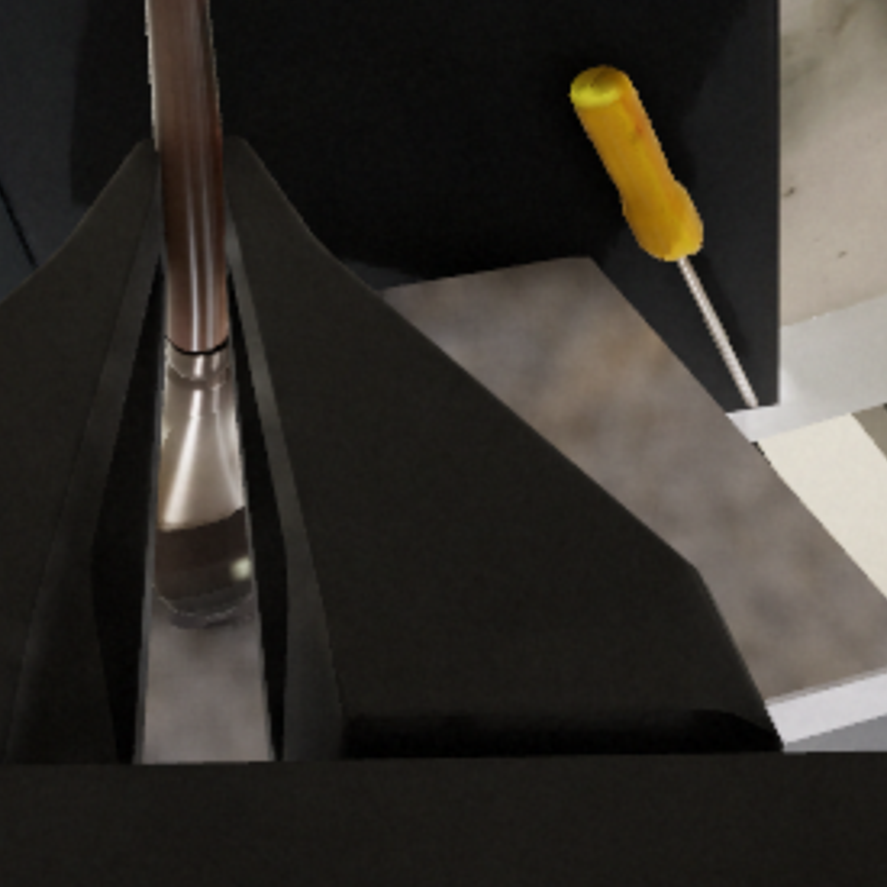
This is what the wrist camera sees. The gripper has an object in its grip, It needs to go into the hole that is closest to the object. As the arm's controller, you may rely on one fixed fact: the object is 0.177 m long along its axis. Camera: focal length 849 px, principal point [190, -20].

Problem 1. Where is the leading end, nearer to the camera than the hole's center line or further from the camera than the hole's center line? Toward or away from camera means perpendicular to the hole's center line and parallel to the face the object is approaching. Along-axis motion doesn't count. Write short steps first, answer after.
Leading end at [219, 611], hole at [227, 604]
Gap along the axis ≈ 4.4 mm
Pushed straight in, it lands at [219, 626]
Its miss has a component of 22.1 px nearer to the camera
Scale that way ≈ 6.01 px/mm
Offset = 22.1 / 6.01 = 3.7 mm
Answer: nearer
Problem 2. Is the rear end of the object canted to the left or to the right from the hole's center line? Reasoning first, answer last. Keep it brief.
Leading end at [219, 611]
50 mm back along its center line: [206, 422]
If it were straight, that would be at [215, 418]
The difference has a component of 9.5 px to the left
At about 6.51 px/mm, that's 9.5 / 6.51 = 1.5 mm
Its rear end leans asin(1.5 / 50) = 2° that way, so its leading end points to the right
Answer: left
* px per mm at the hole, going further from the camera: 5.9
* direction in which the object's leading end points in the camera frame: [0.05, 0.90, 0.43]
